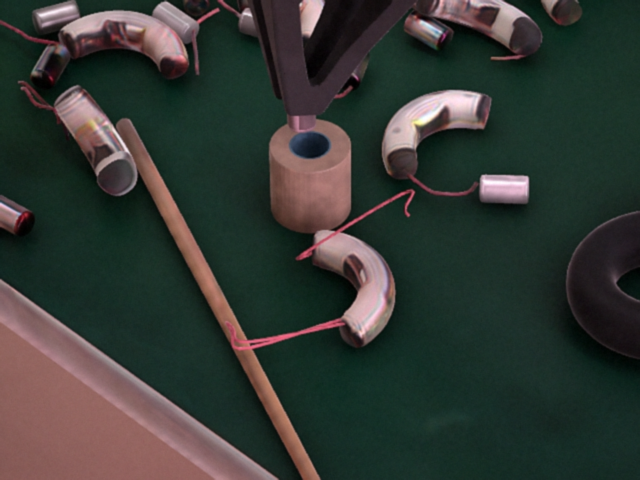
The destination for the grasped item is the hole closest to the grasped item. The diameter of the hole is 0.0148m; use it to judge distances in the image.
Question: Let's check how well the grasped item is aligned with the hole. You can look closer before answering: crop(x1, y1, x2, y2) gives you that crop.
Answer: crop(240, 80, 340, 180)
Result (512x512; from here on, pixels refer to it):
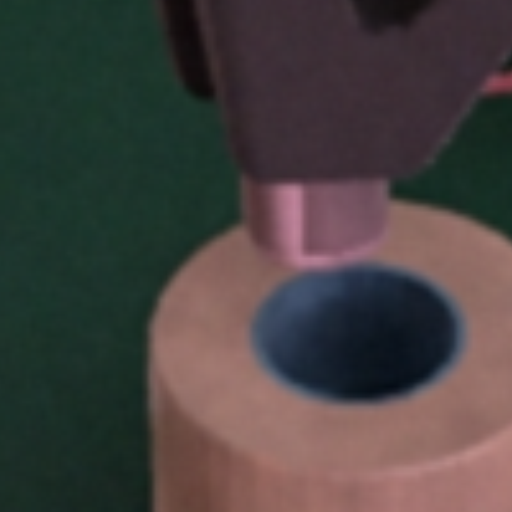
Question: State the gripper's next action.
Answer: Swing the grasped item's top 3° to the right and 9° toward the viewer, pivoting on its bottom. Move the grasped item 0.0029 m to the right. Then slide it straight in.
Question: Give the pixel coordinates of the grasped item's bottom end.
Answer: (318, 239)
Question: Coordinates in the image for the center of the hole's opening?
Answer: (358, 333)
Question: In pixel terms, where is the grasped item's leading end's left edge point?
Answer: (246, 243)
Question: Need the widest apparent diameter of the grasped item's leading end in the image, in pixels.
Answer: 144
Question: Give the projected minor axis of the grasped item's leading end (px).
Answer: 76
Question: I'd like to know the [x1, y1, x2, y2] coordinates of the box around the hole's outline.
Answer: [260, 269, 457, 398]
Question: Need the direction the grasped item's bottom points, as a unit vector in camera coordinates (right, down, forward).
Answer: [0.06, 0.82, 0.57]
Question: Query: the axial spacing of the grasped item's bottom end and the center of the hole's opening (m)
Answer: 0.0105
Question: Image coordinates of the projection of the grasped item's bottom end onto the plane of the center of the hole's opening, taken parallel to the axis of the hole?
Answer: (320, 345)
